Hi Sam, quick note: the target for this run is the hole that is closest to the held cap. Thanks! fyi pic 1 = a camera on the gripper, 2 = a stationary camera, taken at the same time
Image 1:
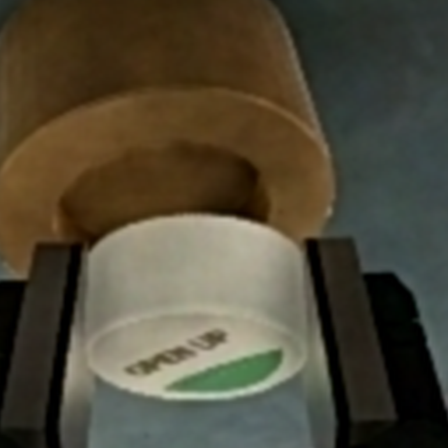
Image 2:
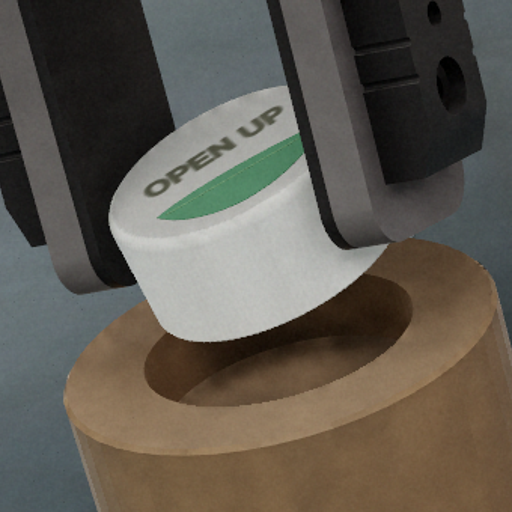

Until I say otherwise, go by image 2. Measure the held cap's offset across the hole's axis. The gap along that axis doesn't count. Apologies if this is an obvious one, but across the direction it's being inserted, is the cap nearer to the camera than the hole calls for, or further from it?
nearer

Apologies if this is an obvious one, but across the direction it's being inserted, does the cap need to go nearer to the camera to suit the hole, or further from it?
further

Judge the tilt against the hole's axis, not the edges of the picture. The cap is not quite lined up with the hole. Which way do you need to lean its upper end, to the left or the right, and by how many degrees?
To the right, 11.5°

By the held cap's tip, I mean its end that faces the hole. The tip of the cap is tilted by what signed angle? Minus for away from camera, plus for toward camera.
-3.3°

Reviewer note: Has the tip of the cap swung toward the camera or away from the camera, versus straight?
The tip has swung 3.3° away from the camera.

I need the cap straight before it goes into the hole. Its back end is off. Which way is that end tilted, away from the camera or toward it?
Toward the camera.

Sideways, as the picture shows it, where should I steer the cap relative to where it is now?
Further left

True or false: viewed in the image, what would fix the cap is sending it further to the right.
False

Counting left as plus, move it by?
2.6 mm
